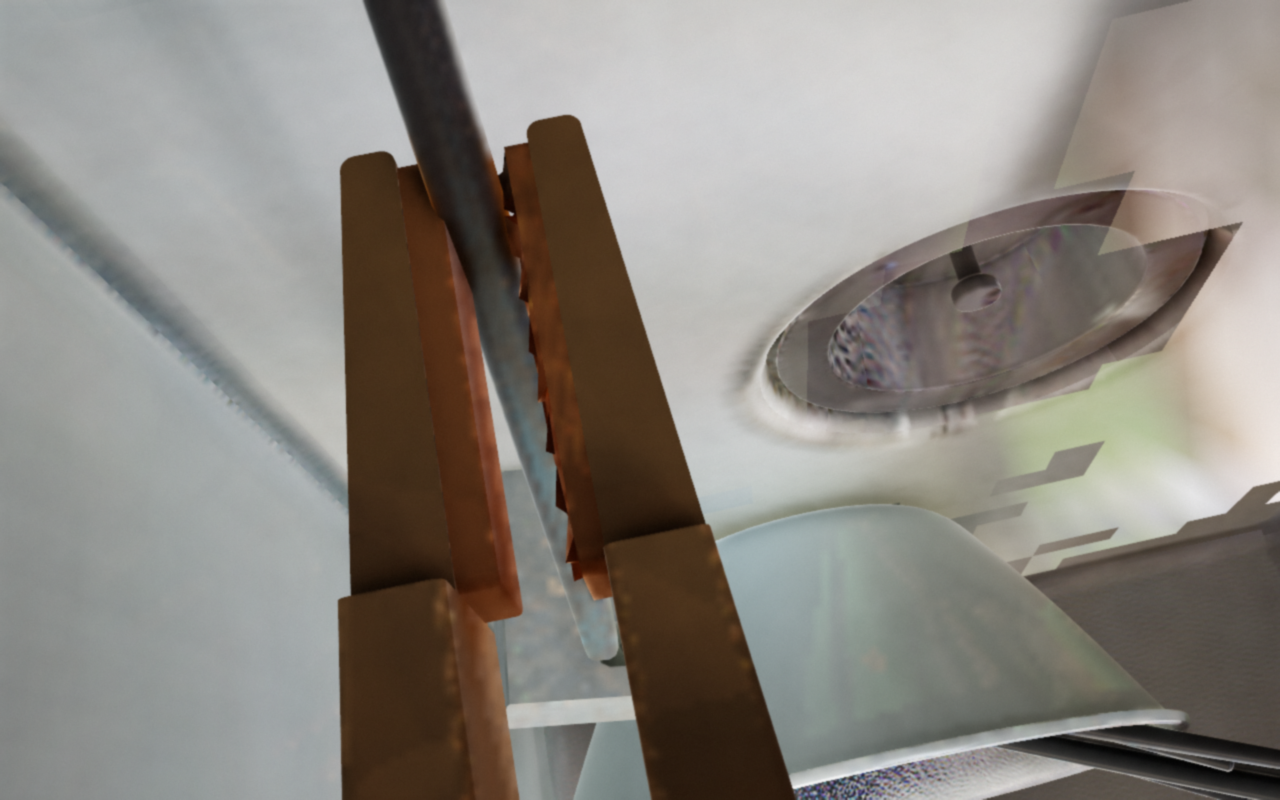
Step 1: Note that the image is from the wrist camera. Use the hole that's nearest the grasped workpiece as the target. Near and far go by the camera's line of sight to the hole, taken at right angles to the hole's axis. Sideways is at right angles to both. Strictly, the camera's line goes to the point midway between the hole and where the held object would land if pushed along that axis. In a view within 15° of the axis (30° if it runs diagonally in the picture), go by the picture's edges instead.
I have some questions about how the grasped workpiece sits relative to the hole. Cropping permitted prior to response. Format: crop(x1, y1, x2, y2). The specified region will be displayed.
crop(480, 590, 650, 760)
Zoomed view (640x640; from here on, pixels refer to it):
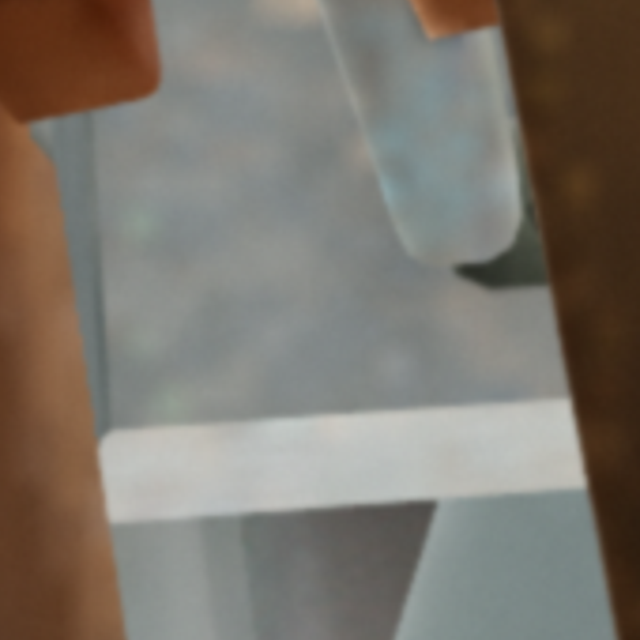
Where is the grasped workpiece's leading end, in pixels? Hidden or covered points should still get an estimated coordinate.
(457, 198)
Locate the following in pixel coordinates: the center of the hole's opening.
(515, 201)
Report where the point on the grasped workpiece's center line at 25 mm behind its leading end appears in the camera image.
(431, 110)
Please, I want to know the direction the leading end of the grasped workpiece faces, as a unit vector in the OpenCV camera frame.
[0.03, 0.37, 0.93]
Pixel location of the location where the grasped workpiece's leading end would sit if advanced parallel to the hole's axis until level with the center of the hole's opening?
(407, 293)
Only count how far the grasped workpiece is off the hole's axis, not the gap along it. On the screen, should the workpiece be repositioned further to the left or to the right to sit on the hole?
It should be repositioned further to the right.
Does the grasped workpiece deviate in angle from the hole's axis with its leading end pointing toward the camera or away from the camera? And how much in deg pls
Away, 9.8°
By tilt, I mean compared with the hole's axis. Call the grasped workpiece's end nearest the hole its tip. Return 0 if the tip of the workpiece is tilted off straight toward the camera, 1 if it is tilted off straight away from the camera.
1
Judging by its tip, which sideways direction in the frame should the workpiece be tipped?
Left
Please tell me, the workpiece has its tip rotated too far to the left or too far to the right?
Too far to the right.
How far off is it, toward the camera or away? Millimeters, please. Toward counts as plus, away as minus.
+8.7 mm
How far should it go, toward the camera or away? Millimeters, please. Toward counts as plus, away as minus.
-8.7 mm
